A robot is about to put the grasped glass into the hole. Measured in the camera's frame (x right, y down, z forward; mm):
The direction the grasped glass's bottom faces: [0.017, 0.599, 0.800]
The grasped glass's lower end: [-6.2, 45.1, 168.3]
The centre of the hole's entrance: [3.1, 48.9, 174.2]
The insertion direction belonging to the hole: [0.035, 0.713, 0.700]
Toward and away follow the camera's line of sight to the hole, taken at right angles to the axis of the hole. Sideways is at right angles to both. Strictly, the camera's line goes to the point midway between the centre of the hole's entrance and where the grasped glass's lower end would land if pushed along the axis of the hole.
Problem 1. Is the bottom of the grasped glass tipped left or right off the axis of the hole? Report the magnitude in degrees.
0°

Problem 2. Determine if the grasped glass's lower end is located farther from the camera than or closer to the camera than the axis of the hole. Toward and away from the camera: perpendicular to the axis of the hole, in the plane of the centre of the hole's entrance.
Closer

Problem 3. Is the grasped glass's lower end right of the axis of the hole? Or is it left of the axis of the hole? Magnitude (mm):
9.1 mm left

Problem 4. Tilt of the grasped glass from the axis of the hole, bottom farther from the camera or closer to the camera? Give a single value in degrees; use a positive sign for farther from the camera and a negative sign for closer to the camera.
9
